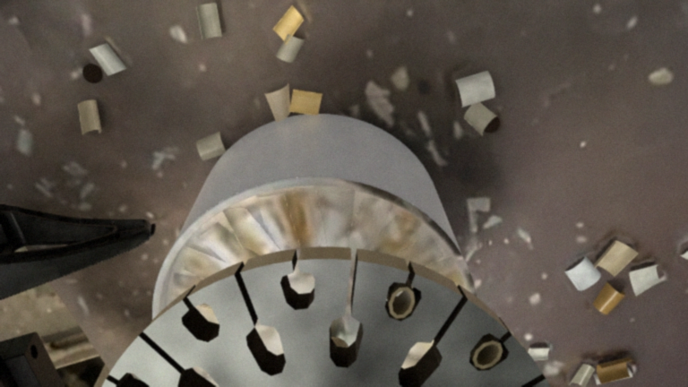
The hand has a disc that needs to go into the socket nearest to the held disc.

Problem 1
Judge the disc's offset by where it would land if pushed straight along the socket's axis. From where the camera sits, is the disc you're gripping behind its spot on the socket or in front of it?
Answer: Behind
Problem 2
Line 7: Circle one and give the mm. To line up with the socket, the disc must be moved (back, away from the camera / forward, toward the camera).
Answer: Forward, toward the camera, 5.4 mm
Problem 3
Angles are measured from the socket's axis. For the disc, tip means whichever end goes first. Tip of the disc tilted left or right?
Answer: Right
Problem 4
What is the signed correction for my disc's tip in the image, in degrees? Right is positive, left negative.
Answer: -1.6°
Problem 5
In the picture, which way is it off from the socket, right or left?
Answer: right
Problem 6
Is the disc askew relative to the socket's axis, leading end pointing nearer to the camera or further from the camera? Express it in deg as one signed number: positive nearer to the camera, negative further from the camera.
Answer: -15.0
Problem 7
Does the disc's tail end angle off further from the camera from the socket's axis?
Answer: no
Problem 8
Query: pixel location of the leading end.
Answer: (333, 352)
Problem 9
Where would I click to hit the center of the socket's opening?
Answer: (316, 325)
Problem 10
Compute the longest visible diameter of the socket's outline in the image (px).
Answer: 61
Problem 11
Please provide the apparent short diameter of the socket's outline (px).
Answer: 50
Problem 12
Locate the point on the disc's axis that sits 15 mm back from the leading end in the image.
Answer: (332, 369)
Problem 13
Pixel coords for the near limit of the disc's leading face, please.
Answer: (334, 336)
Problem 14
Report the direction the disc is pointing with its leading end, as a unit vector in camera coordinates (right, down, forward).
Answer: [0.00, -0.15, 0.99]
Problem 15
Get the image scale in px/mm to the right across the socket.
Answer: 2.4
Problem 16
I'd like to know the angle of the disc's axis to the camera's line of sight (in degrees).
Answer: 23.6
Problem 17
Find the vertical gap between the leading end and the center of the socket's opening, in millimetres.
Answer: 10.2
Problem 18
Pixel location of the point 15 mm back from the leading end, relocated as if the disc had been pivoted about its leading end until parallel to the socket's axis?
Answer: (333, 378)
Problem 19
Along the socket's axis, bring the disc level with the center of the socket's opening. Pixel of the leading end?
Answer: (333, 336)
